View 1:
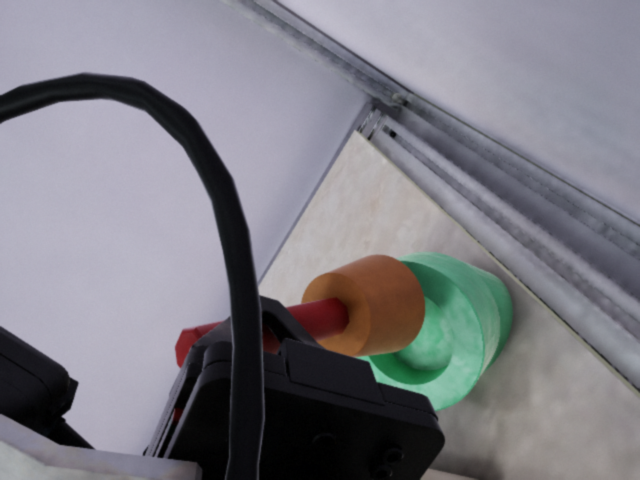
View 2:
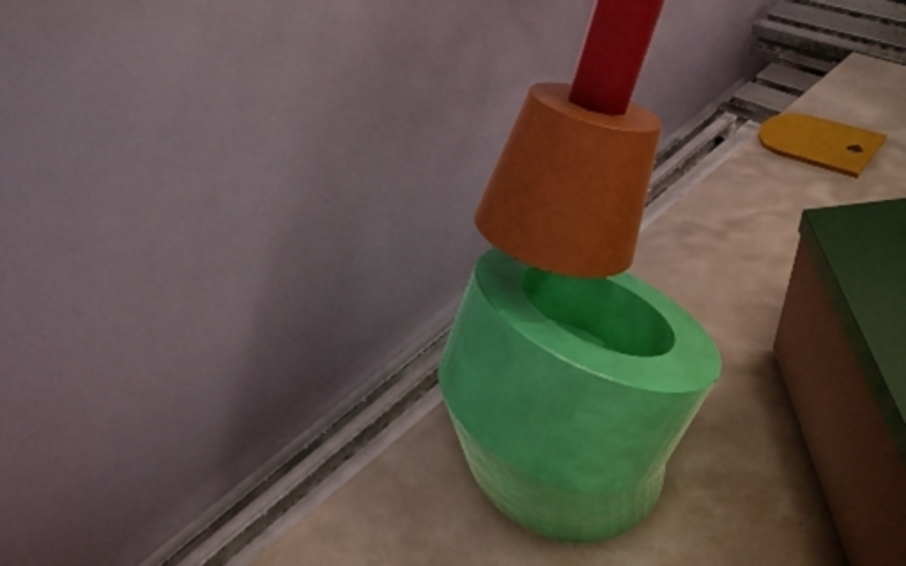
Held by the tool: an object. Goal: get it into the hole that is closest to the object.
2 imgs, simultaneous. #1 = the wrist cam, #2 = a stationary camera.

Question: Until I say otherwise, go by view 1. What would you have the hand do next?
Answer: Tilt the object's back end 5° to the right and 5° toward the bottom of the picture, pivoting on its leading end. Move the object 8 mm to the right and 28 mm toward the bottom of the picture. Then slide it straight in.
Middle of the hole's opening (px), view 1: (404, 337)
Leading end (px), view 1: (379, 303)
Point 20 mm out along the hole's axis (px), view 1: (393, 345)
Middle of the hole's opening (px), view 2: (597, 306)
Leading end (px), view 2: (553, 234)
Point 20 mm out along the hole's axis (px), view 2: (617, 265)
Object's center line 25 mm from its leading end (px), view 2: (572, 175)
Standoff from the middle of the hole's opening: 25 mm
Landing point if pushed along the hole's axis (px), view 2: (530, 287)
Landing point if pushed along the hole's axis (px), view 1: (394, 295)

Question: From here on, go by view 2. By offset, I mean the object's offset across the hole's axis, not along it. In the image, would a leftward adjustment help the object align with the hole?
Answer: No

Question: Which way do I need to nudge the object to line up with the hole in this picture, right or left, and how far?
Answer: Right, 28 mm
